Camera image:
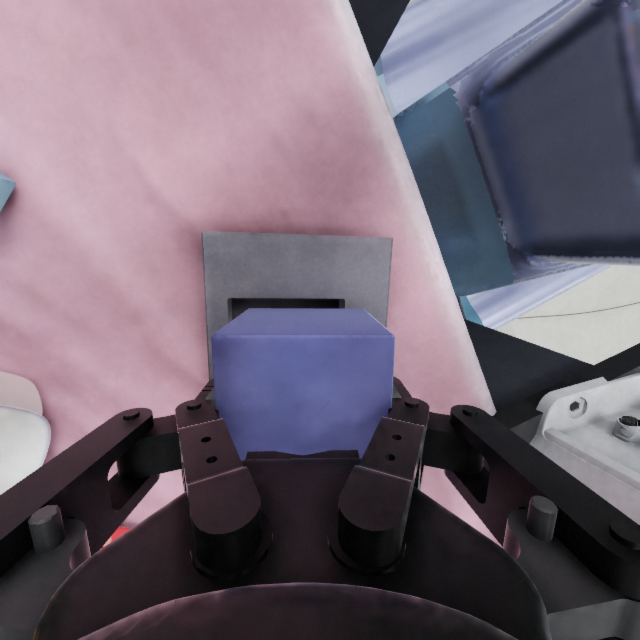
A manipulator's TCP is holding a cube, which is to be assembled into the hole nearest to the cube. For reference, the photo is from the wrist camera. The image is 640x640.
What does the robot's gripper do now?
Tilt the cube's tail end 6 deg right and 3 deg farther from the camera, pivoting on its leading end. Move the cube 10 mm left and 6 mm closer to the camera. Then slide it straight in.
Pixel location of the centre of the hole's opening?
(287, 357)
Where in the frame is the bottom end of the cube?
(306, 367)
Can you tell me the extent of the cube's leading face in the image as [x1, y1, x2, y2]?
[247, 308, 364, 423]
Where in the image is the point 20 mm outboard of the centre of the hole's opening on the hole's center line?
(289, 370)
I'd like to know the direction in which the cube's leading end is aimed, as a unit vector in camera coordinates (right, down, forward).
[-0.03, -0.18, 0.98]
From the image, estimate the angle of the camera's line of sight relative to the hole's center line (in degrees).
19 deg
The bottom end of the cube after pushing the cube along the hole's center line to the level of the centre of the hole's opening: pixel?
(305, 364)
